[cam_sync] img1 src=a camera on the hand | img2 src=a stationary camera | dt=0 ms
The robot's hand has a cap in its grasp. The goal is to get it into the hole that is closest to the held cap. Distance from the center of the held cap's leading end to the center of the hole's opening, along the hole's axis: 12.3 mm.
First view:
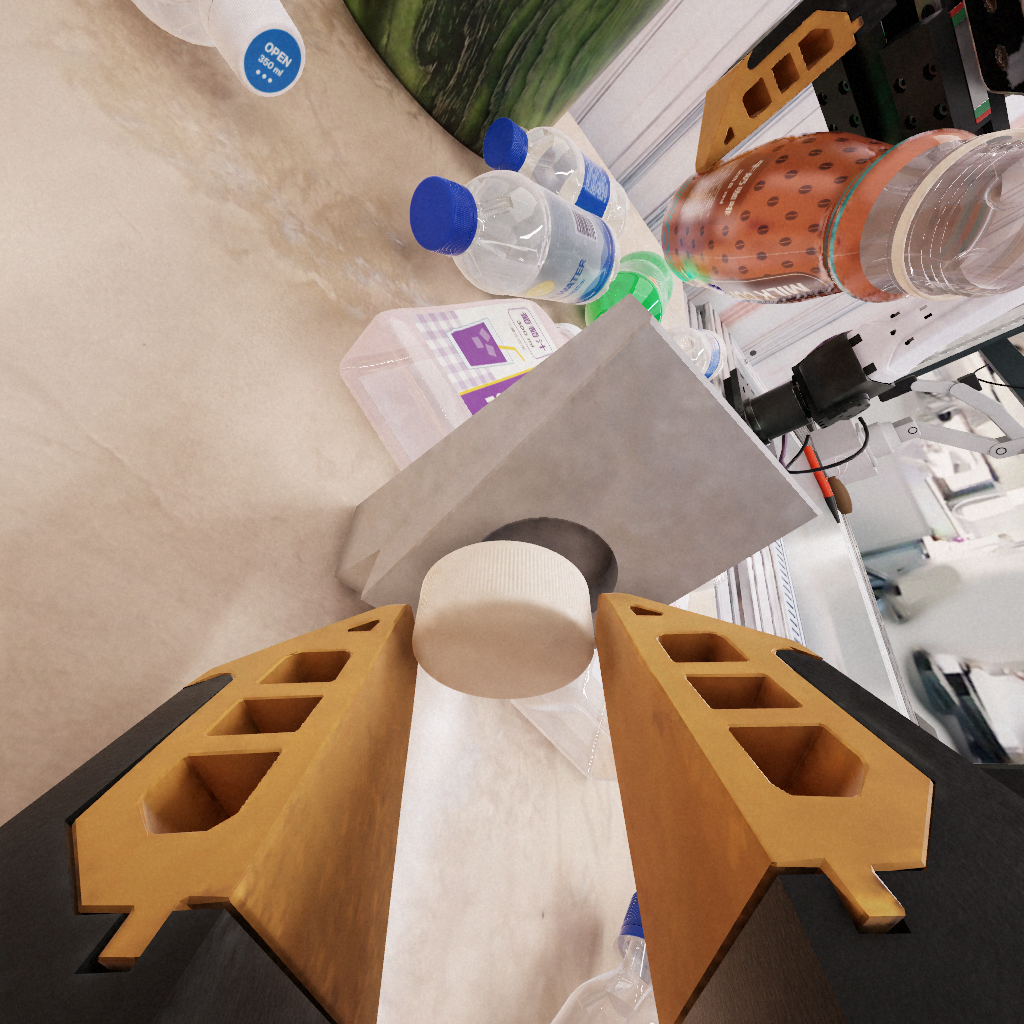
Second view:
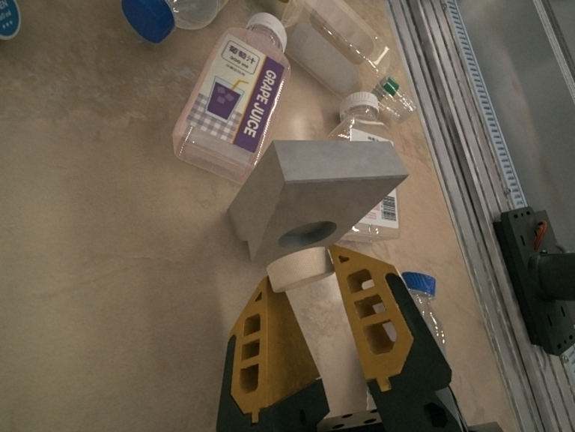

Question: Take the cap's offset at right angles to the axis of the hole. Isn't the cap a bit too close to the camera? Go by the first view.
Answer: Yes

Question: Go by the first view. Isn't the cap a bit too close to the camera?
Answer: Yes

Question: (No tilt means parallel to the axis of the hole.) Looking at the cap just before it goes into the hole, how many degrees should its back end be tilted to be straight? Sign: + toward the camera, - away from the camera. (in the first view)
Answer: +4°

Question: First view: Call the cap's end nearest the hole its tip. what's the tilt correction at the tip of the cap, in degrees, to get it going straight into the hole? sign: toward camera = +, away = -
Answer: -4°

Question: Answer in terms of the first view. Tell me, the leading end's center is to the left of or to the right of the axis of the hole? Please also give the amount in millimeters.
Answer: 8.4 mm left
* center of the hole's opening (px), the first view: [542, 577]
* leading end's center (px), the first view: [505, 600]
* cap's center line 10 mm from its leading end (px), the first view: [503, 640]
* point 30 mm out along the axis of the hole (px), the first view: [545, 688]
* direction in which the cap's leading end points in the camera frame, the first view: [0.01, -0.64, 0.77]
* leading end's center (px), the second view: [297, 259]
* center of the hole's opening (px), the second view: [307, 235]
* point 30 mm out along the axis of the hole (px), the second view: [323, 286]
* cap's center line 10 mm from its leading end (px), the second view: [302, 276]
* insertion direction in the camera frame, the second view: [-0.25, -0.87, 0.43]
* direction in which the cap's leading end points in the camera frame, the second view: [-0.29, -0.88, 0.37]
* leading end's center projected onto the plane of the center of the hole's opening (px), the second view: [291, 239]
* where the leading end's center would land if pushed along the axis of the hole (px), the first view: [507, 562]

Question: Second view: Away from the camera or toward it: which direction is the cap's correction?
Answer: Away from the camera.

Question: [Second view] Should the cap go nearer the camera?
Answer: No
